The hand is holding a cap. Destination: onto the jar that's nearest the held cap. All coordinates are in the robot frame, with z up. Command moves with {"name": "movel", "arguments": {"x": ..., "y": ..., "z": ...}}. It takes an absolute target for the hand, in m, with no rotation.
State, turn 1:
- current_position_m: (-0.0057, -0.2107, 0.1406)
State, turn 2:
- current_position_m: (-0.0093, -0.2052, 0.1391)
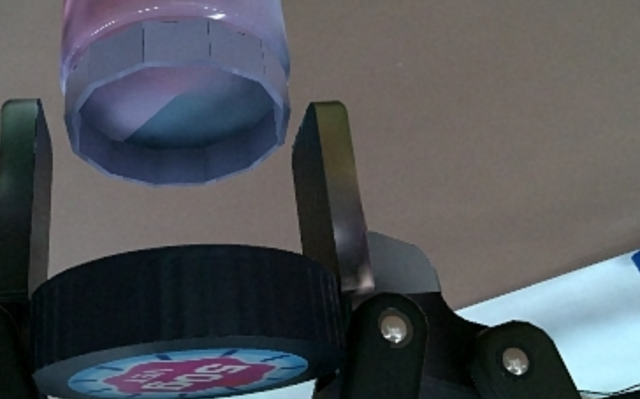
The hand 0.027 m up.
{"name": "movel", "arguments": {"x": -0.0093, "y": -0.2052, "z": 0.1661}}
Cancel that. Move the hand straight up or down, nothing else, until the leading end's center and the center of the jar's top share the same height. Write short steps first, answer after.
Now at (-0.0093, -0.2052, 0.1391)
Move by (0.0000, 0.0000, -0.0363)
x: -0.0093 + 0.0000 = -0.0093
y: -0.2052 + 0.0000 = -0.2052
z: 0.1391 - 0.0363 = 0.1028
So: {"name": "movel", "arguments": {"x": -0.0093, "y": -0.2052, "z": 0.1028}}
